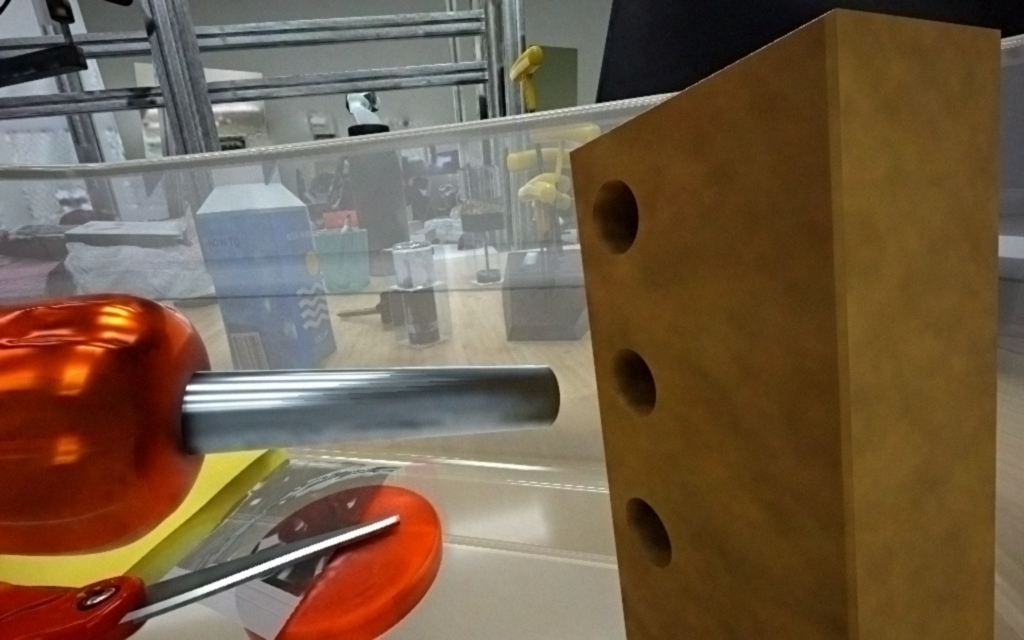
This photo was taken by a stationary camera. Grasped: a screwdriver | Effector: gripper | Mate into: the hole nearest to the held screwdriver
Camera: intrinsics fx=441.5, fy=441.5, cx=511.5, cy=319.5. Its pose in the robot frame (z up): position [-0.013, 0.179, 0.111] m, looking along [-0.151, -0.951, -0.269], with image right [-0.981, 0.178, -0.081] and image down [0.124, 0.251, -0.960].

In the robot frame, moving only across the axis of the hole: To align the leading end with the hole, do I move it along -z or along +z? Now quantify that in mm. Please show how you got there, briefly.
Move toward the bottom of the picture ≈ 1.9 mm, along [-0.12, 0.47, -0.87]
Move to the far side ≈ 0.9 mm, along [0.21, -0.85, -0.49]
z: 1.9 × -0.87 + 0.9 × -0.49 = -2.1 mm
Answer: 2.1 mm -z
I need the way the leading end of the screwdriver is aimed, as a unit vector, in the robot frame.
[-0.97, -0.17, -0.19]
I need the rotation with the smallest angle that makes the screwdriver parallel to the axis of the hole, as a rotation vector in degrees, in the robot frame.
[-3, 10, 4]
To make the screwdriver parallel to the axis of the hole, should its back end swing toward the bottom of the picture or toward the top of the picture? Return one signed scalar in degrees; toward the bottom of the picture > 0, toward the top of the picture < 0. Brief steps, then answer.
Leading end at (547,395)
50 mm back along its center line: (180,413)
If it were straight, that would be at (184,496)
The difference has a component of 81.5 px toward the top of the picture
At about 8.26 px/mm, that's 81.5 / 8.26 = 9.9 mm
Its back end leans asin(9.9 / 50) = 11° that way, so its leading end points toward the bottom of the picture
Answer: 11
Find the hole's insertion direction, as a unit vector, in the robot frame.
[-0.97, -0.24, 0.00]
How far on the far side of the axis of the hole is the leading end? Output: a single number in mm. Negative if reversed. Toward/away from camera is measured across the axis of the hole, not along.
-0.9
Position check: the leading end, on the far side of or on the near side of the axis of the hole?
Near side
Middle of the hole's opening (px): (631,382)
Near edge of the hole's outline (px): (652,377)
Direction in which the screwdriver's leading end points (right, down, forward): [0.93, 0.02, 0.36]
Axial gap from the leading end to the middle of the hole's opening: 17.0 mm
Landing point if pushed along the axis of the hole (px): (630,372)
